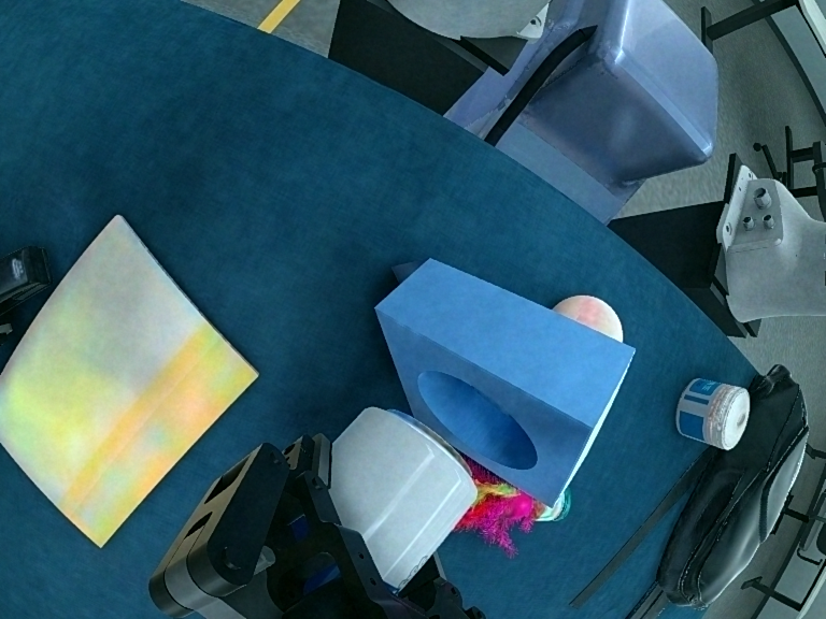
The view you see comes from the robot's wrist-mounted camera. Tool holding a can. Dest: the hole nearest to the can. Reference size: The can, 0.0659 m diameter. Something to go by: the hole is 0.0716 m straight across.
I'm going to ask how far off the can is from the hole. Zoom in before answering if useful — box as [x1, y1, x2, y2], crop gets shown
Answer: [270, 270, 610, 610]
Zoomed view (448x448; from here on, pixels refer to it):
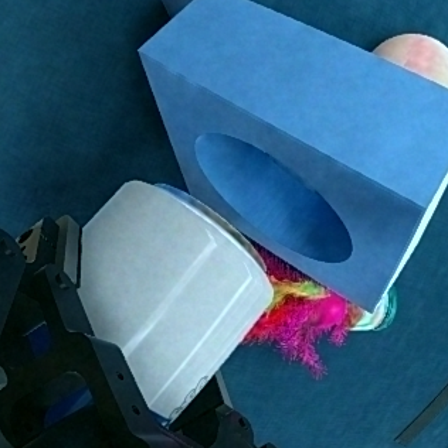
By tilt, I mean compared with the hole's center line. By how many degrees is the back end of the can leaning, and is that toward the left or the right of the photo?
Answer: 1.6°, toward the right.
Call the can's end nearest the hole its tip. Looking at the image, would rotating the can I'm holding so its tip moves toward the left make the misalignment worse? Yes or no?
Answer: Yes
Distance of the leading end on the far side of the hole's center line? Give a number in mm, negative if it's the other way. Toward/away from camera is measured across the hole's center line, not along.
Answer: -0.9
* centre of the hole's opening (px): x=269, y=202
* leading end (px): x=209, y=229
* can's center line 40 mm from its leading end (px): x=135, y=315
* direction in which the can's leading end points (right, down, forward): [0.63, -0.64, 0.44]
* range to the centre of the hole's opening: 19.4 cm
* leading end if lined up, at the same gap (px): x=231, y=248
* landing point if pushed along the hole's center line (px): x=248, y=184
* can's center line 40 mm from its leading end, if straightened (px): x=132, y=313
